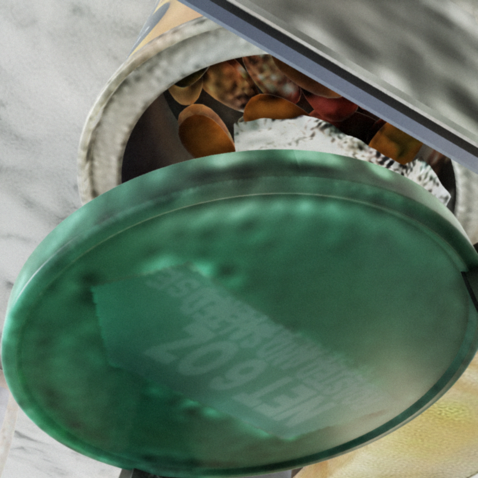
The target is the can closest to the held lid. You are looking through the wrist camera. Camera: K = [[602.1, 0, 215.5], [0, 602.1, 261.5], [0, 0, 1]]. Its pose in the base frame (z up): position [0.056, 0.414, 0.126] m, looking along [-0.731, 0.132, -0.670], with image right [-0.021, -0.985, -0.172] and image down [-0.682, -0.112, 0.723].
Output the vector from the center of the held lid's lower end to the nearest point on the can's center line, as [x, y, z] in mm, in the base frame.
[10.9, -3.2, 0.0]
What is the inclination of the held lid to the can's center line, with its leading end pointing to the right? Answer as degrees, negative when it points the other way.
-15
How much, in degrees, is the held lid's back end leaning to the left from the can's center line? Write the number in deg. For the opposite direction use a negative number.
-15
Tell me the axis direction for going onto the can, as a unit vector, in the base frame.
[0.00, 0.00, -1.00]
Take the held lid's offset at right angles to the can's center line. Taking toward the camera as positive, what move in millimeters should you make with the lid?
11.1 mm
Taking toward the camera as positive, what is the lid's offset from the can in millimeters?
-11.1 mm
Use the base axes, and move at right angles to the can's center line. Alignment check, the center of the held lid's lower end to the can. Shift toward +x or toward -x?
+x
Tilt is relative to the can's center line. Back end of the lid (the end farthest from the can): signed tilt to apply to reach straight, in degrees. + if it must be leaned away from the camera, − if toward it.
3°
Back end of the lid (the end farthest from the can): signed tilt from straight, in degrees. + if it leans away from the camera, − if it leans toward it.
-3°
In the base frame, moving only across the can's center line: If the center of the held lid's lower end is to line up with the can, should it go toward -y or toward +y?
-y
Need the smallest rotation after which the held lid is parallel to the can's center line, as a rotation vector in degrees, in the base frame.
[-15, -1, 0]
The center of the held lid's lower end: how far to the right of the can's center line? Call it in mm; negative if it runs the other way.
-2.5
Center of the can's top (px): [278, 219]
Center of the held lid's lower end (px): [245, 340]
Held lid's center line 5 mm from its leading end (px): [249, 362]
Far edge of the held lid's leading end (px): [231, 451]
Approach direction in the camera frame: [0.17, -0.72, 0.67]
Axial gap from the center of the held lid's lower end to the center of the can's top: 23.1 mm
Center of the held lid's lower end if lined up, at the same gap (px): [264, 307]
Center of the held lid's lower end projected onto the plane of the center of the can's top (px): [260, 254]
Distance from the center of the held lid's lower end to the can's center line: 11.4 mm
